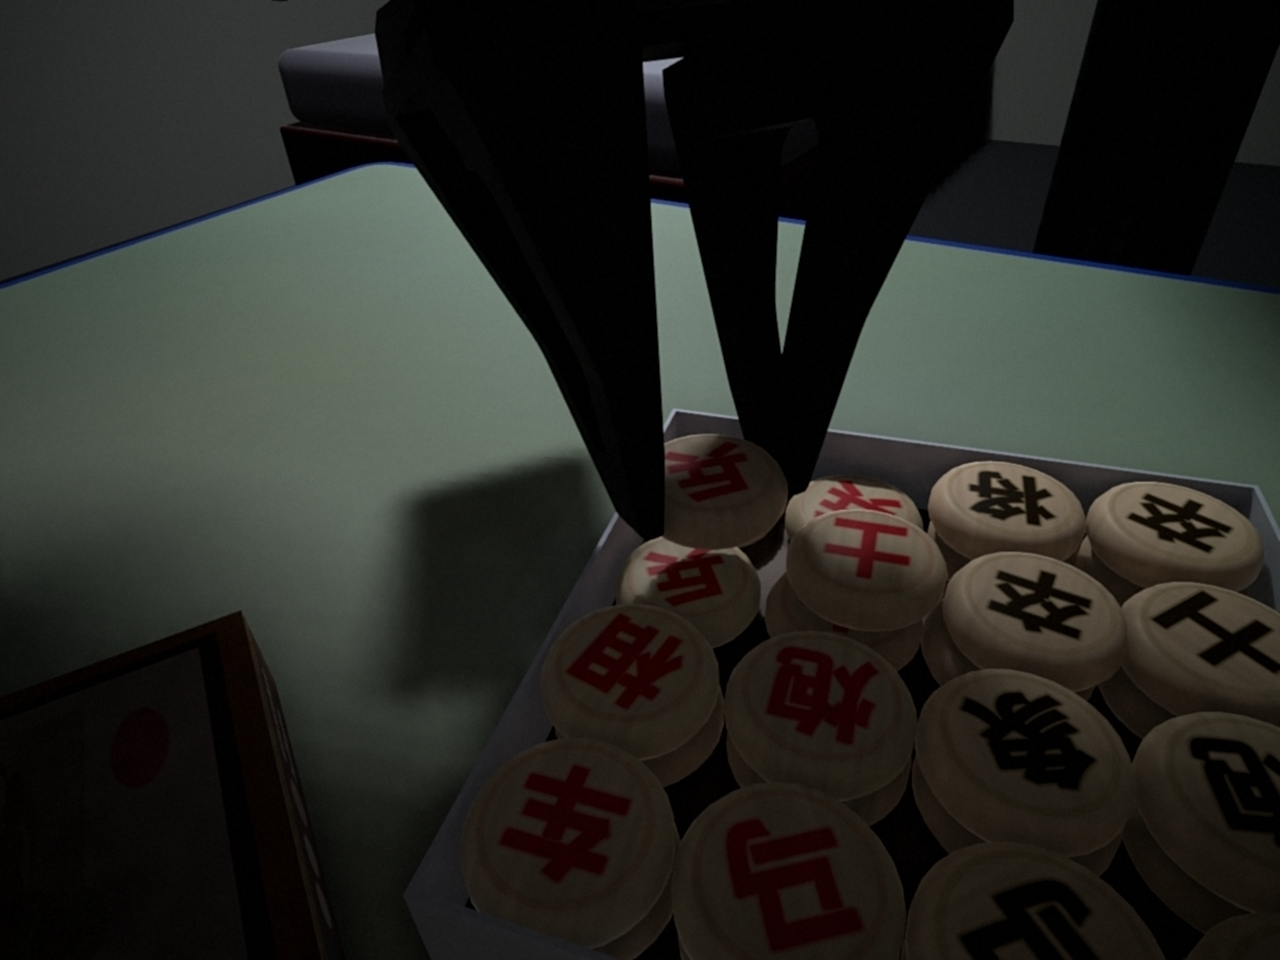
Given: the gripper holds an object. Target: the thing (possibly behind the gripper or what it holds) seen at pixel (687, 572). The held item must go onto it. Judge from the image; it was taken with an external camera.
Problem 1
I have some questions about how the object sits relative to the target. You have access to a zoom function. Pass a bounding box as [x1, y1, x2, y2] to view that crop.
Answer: [510, 340, 860, 690]
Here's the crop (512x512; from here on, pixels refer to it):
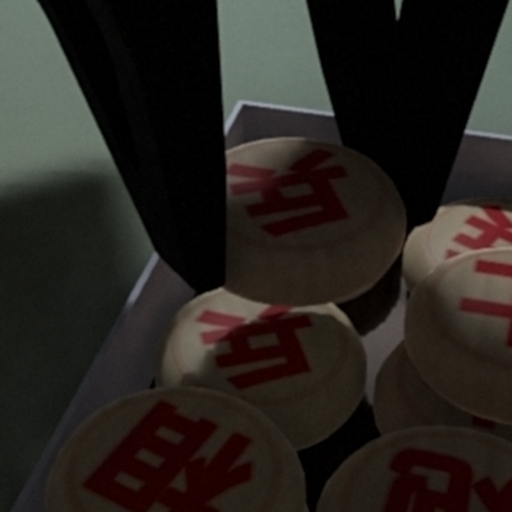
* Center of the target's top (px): (259, 340)
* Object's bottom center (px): (291, 244)
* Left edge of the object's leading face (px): (187, 243)
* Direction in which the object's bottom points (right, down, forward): [0.04, 0.79, 0.61]
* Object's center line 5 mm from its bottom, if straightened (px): (292, 211)
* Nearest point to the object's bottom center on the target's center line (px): (259, 269)
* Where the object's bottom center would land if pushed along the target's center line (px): (290, 315)

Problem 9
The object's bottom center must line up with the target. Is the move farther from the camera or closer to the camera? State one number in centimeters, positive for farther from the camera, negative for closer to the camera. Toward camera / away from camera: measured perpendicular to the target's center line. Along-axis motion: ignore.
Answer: -0.48

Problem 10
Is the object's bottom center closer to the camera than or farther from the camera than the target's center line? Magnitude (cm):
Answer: 0.48 cm farther

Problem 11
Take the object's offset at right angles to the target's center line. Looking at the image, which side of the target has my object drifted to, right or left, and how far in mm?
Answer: Right, 3.9 mm

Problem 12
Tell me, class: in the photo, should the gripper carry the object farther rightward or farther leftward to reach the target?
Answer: It should carry it farther leftward.

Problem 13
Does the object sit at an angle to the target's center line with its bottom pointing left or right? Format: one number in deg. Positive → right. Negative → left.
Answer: 0
